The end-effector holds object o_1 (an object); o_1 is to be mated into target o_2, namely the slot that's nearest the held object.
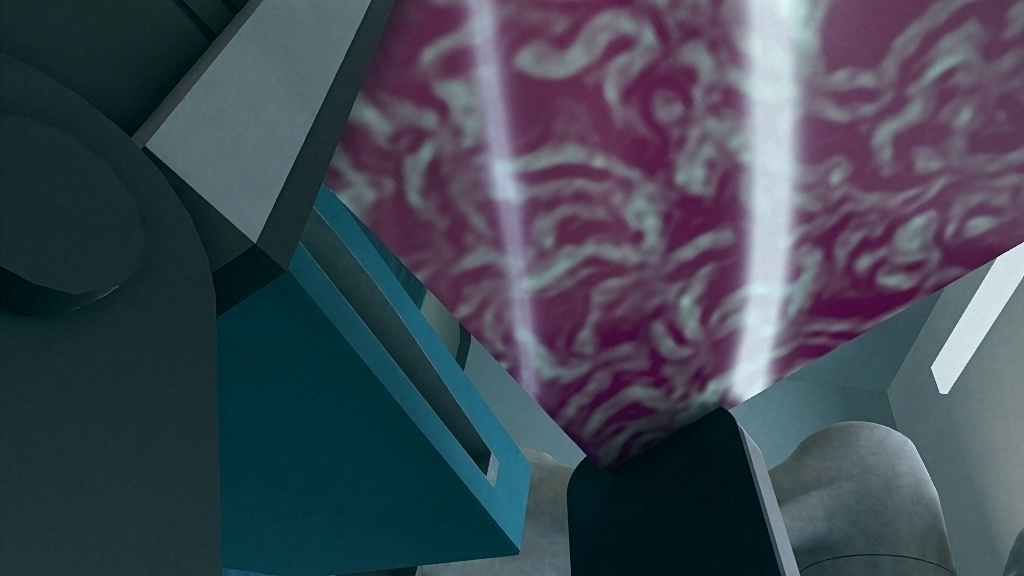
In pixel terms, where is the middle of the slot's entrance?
(370, 303)
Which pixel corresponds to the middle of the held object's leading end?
(461, 324)
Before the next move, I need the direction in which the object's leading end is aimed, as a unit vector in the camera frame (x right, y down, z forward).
[-0.81, 0.53, 0.25]
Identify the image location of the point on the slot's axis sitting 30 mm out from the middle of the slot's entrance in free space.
(616, 236)
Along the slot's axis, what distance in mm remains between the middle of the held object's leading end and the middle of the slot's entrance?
14.4 mm
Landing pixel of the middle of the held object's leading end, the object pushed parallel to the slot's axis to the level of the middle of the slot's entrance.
(344, 353)
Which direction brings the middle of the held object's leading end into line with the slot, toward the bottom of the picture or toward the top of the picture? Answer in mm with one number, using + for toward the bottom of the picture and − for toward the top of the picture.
-4.5
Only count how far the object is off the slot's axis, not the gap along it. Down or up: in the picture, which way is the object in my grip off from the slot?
down
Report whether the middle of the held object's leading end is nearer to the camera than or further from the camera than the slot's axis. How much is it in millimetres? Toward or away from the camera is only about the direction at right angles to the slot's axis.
7.3 mm nearer
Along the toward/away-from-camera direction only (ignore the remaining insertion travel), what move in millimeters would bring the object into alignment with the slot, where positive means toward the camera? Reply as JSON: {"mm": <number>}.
{"mm": -7.3}
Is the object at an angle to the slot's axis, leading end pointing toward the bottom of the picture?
Yes
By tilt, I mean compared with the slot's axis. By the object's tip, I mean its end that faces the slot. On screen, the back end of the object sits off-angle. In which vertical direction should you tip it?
Down
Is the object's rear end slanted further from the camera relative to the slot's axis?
Yes
